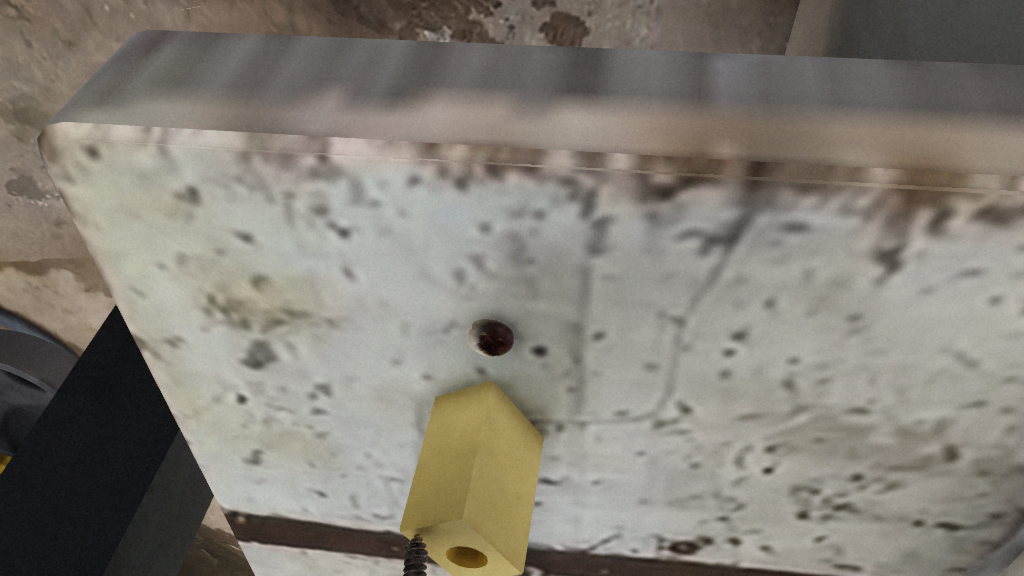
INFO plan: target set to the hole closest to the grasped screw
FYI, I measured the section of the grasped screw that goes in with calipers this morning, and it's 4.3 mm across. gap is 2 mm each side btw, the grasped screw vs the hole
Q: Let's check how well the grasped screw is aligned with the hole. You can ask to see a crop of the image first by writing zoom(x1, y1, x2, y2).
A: zoom(310, 366, 520, 576)
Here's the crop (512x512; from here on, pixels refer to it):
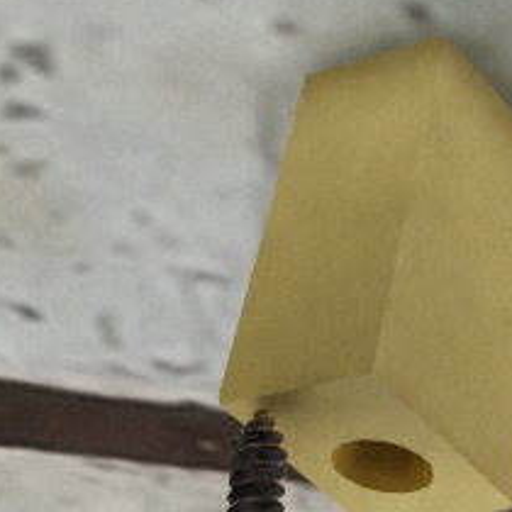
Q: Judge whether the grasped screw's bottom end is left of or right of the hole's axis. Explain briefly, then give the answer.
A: Leading end at [260, 413], hole at [382, 467]
Gap along the axis ≈ 0.4 mm
Pushed straight in, it lands at [261, 408]
Its miss has a component of 130.2 px left
Scale that way ≈ 12.85 px/mm
Offset = 130.2 / 12.85 = 10.1 mm
Answer: left
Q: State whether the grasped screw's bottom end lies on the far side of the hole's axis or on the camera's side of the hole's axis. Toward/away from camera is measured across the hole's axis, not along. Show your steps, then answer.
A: Leading end at [260, 413], hole at [382, 467]
Gap along the axis ≈ 0.4 mm
Pushed straight in, it lands at [261, 408]
Its miss has a component of 30.2 px towards the camera
Scale that way ≈ 6.18 px/mm
Offset = 30.2 / 6.18 = 4.9 mm
Answer: camera's side
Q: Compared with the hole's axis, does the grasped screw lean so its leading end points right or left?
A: left
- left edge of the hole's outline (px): [330, 455]
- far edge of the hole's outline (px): [375, 491]
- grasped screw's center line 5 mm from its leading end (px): [256, 474]
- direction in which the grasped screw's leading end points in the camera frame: [-0.01, -0.71, 0.71]
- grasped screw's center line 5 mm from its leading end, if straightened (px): [245, 473]
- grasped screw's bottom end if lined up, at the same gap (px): [381, 471]
